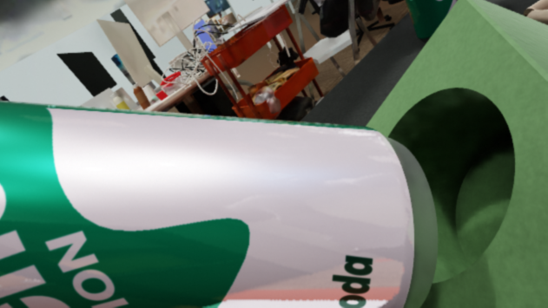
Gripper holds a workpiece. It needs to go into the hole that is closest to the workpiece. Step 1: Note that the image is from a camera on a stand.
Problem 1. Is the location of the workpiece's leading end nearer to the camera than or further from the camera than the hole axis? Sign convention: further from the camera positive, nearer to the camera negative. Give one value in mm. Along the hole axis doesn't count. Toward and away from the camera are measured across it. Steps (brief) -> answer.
Leading end at (383, 223), hole at (420, 181)
Gap along the axis ≈ 11.2 mm
Pushed straight in, it lands at (418, 231)
Its miss has a component of 9.4 px nearer to the camera
Scale that way ≈ 2.34 px/mm
Offset = 9.4 / 2.34 = 4.0 mm
=> -4.0
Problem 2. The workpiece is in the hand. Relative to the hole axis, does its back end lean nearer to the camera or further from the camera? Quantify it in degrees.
further, 2°
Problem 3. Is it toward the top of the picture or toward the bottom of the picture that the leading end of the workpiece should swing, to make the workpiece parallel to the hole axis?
down
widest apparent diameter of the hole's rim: 200 px
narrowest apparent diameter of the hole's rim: 139 px
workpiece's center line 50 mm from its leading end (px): (197, 217)
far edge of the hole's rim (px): (372, 174)
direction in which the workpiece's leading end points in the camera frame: [0.99, 0.06, 0.12]
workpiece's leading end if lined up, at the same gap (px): (387, 171)
